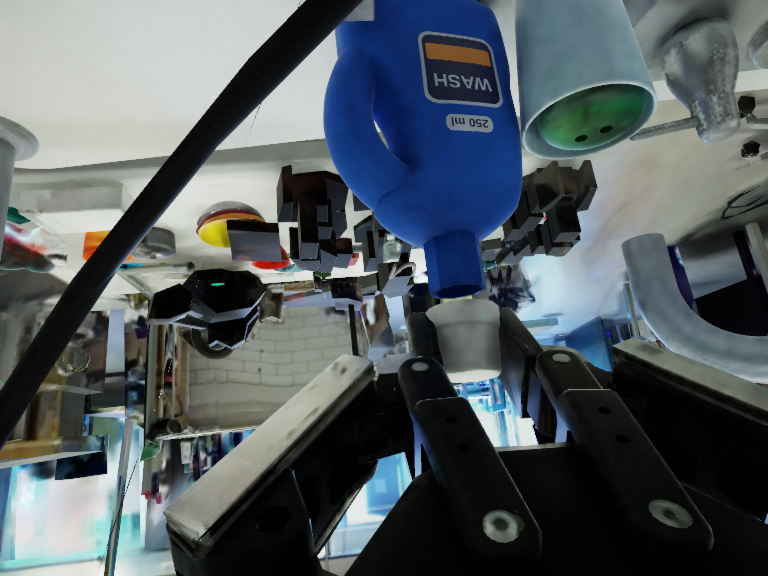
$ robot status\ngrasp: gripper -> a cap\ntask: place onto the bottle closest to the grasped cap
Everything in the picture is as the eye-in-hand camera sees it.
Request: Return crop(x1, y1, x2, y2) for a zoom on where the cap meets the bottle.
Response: crop(390, 240, 540, 390)
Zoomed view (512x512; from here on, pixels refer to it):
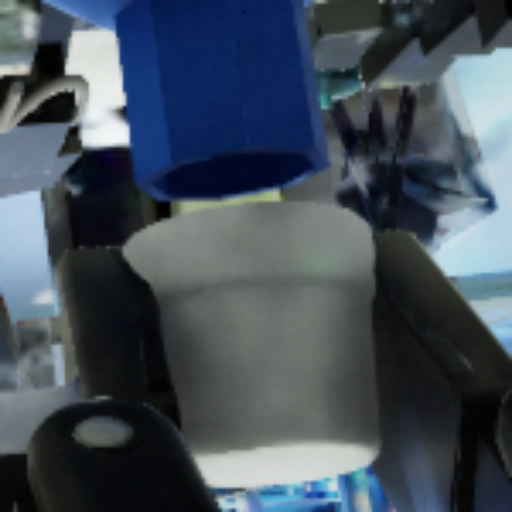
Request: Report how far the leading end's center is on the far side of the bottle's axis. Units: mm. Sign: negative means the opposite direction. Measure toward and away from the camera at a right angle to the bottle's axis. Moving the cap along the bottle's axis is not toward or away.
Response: -0.1
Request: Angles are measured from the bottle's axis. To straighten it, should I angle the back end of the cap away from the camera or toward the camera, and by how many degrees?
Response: Away from the camera, 6 degrees
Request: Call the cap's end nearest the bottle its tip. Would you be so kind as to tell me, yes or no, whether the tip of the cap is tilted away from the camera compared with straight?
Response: Yes
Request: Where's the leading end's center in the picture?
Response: (244, 243)
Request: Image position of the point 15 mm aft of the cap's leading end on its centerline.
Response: (260, 387)
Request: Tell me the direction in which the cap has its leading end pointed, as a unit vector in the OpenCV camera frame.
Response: [-0.05, -0.93, 0.37]
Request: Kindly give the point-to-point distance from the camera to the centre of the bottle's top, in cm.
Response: 17.1 cm
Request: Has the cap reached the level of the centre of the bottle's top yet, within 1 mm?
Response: no
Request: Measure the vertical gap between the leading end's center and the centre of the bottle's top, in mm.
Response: 7.3
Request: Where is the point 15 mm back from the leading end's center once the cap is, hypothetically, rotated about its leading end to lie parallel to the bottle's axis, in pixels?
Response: (265, 389)
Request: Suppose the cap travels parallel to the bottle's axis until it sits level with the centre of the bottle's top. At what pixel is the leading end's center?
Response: (234, 175)
